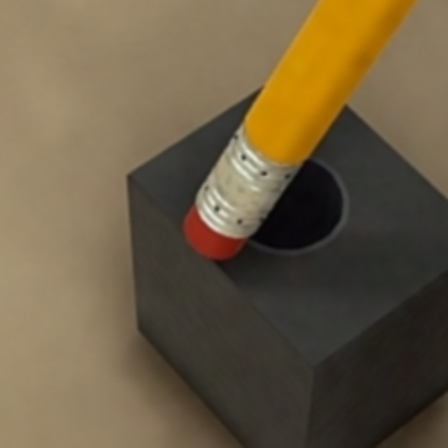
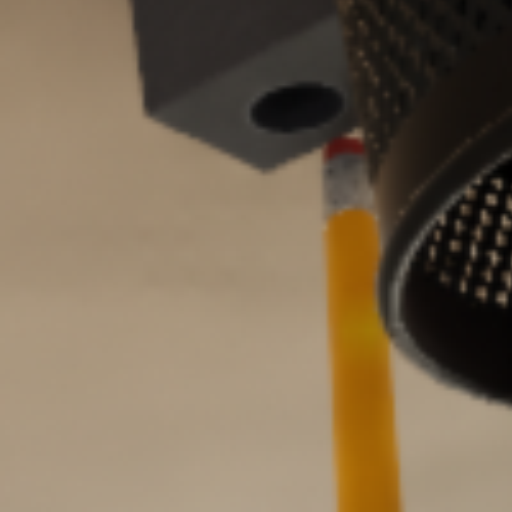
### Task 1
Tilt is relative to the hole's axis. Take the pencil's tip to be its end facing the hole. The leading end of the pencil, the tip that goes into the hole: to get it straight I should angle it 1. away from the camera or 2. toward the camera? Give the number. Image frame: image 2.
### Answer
2

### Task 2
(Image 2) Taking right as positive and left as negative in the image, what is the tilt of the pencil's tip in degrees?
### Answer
4°

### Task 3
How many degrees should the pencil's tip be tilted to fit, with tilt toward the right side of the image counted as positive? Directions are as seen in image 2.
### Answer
-4°

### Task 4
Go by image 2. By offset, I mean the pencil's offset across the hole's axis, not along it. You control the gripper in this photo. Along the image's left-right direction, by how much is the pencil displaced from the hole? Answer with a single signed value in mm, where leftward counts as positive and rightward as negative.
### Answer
-5.7 mm

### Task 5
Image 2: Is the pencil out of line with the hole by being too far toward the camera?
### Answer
No

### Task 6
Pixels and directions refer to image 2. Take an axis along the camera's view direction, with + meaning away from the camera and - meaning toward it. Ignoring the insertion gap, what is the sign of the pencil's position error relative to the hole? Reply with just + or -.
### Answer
+
